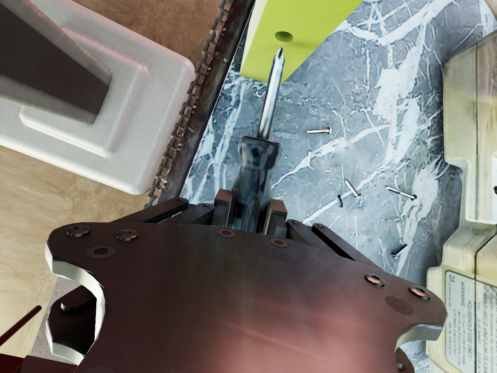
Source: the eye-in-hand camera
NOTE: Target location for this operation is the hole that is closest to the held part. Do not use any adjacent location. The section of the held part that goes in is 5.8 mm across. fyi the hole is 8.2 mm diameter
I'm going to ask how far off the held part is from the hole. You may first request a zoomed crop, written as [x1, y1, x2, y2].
[200, 0, 310, 110]
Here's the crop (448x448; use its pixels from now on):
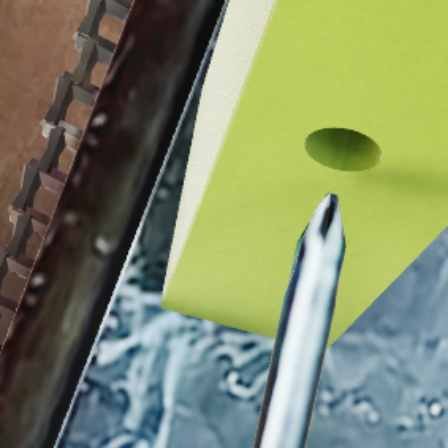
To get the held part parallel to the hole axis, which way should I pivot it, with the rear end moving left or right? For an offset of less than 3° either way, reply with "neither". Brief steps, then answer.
Leading end at x=331, y=194
20 mm back along its center line: x=292, y=385
If it were straight, that would be at x=293, y=380
The difference has a component of 0.5 px left
At about 9.08 px/mm, that's 0.5 / 9.08 = 0.1 mm
Its rear end leans asin(0.1 / 20) = 0° that way
Answer: neither
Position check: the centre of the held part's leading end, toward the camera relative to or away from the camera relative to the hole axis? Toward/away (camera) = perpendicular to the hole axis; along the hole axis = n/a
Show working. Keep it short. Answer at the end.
Leading end at x=331, y=194, hole at x=342, y=150
Gap along the axis ≈ 2.6 mm
Pushed straight in, it lands at x=336, y=170
Its miss has a component of 21.2 px away from the camera
Scale that way ≈ 5.01 px/mm
Offset = 21.2 / 5.01 = 4.2 mm
Answer: Away
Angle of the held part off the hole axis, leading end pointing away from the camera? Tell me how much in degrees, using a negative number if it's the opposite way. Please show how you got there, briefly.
If it were straight, the held part would be seen about 64° from end-on
It's seen about 71° from end-on
Its rear end leans 71 - 64 = 7° away from the camera, so its leading end points toward the camera
Answer: -7
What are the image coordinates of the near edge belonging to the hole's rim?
x=347, y=128
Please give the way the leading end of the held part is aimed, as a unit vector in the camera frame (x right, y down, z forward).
[0.20, -0.96, -0.18]
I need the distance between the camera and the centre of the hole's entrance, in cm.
12.5 cm
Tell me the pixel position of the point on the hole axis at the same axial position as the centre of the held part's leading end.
x=337, y=175
